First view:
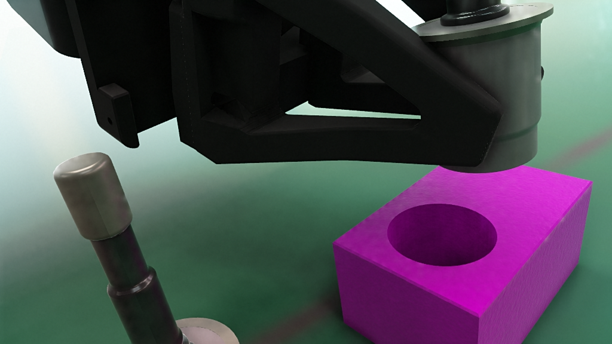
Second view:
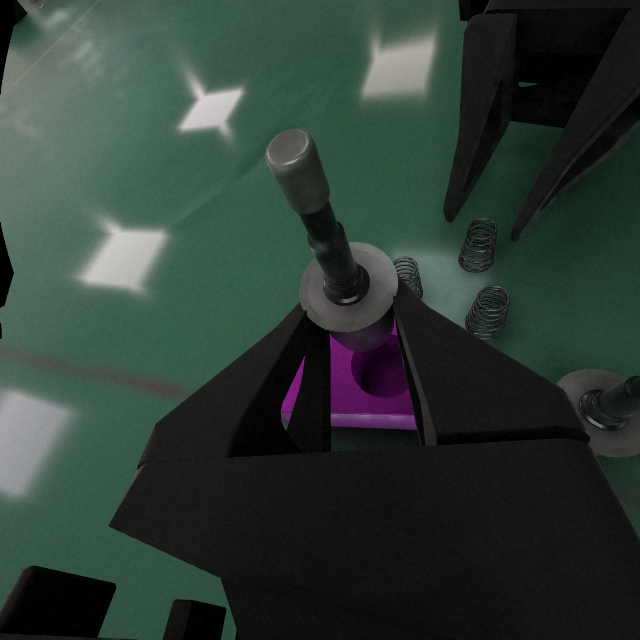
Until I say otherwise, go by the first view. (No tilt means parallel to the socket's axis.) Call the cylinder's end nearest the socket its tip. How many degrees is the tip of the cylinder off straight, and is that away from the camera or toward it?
2.2°, toward the camera
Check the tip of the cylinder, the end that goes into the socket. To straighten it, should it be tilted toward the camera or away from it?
Away from it
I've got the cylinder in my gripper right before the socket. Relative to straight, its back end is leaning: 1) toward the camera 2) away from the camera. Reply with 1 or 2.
2
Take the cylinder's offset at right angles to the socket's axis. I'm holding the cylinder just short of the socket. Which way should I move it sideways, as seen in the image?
Left.
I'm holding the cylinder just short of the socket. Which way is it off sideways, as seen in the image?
Right.
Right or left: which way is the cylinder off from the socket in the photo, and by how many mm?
Right, 10.2 mm
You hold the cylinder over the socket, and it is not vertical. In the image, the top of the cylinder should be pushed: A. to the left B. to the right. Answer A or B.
B
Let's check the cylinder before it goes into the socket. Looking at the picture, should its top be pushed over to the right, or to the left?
Right
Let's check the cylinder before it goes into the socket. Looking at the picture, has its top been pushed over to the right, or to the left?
Left
